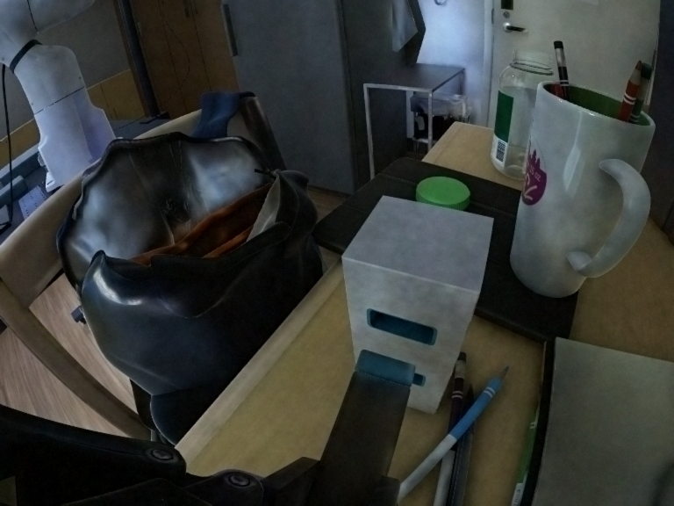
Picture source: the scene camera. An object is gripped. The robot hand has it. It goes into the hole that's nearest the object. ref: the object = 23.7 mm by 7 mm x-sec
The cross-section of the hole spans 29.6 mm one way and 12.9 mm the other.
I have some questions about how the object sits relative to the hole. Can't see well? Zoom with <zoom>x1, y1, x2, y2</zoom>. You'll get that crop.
<zoom>190, 226, 470, 506</zoom>
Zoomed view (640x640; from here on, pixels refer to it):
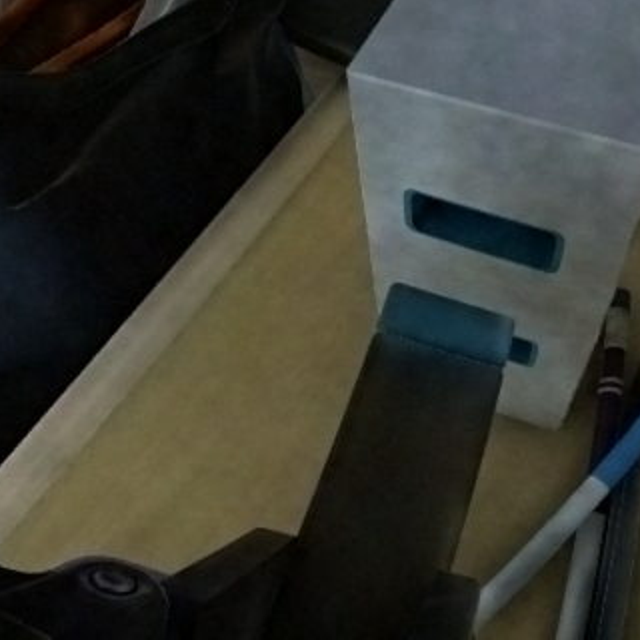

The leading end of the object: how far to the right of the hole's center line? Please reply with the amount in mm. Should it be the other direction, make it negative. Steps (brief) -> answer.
Leading end at [452, 305], hole at [481, 232]
Gap along the axis ≈ 16.9 mm
Pushed straight in, it lands at [483, 234]
Its miss has a component of 2.9 px right
Scale that way ≈ 5.12 px/mm
Offset = 2.9 / 5.12 = 0.6 mm
Answer: 0.6

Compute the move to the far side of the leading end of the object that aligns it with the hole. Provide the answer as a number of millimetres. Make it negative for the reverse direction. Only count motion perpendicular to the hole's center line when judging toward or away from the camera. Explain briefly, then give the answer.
Leading end at [452, 305], hole at [481, 232]
Gap along the axis ≈ 16.9 mm
Pushed straight in, it lands at [483, 234]
Its miss has a component of 1.0 px to the far side
Scale that way ≈ 2.84 px/mm
Offset = 1.0 / 2.84 = 0.4 mm
Answer: -0.4

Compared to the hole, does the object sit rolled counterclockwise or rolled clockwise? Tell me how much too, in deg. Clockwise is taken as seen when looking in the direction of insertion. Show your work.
Across its leading end, its midline runs from [390, 286] to [513, 324]
Matched to the hole, that would run from [389, 292] to [516, 318]
So it's rolled about 11° clockwise
Answer: clockwise, 11 degrees

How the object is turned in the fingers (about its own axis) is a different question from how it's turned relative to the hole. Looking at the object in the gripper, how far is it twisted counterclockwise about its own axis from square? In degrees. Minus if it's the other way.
-12

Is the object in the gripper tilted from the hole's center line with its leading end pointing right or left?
left

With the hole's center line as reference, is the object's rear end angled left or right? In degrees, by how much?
right, 7 degrees

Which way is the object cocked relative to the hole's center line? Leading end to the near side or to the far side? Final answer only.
far side

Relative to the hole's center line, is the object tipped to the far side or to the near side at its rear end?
near side
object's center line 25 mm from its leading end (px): [414, 429]
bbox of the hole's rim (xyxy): [410, 190, 558, 272]
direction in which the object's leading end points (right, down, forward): [0.32, -0.64, 0.70]
